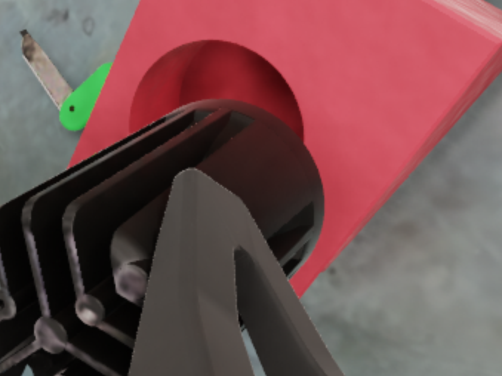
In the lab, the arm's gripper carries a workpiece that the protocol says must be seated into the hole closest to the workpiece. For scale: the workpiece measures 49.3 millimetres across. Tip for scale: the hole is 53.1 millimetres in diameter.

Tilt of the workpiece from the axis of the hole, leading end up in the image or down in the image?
down
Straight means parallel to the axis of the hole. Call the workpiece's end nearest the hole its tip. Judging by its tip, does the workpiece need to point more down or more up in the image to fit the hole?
up
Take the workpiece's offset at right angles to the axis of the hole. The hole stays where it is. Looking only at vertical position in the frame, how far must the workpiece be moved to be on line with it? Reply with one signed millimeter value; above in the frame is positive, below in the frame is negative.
+6 mm
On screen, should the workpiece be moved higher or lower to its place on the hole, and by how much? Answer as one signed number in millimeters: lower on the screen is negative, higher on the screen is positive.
+6 mm
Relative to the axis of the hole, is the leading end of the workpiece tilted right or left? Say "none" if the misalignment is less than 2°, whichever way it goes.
none
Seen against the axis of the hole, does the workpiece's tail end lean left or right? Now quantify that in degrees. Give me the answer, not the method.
0°
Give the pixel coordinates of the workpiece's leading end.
(222, 200)
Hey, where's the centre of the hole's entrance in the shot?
(211, 136)
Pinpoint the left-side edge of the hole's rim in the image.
(129, 124)
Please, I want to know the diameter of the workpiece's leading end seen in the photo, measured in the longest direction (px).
202 px
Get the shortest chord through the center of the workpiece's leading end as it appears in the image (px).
183 px
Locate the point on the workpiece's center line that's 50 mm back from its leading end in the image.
(125, 276)
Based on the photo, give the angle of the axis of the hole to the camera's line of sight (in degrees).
26°
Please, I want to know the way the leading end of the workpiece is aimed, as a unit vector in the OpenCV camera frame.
[0.50, -0.35, 0.79]
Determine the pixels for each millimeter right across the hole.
3.3
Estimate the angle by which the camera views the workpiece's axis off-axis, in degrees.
27°
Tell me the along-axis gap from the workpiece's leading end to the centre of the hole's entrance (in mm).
31 mm
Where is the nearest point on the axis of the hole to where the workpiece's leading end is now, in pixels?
(164, 165)
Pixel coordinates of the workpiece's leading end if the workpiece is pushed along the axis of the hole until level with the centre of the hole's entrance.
(263, 165)
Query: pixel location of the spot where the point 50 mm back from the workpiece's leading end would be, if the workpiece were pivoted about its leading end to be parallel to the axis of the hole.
(124, 283)
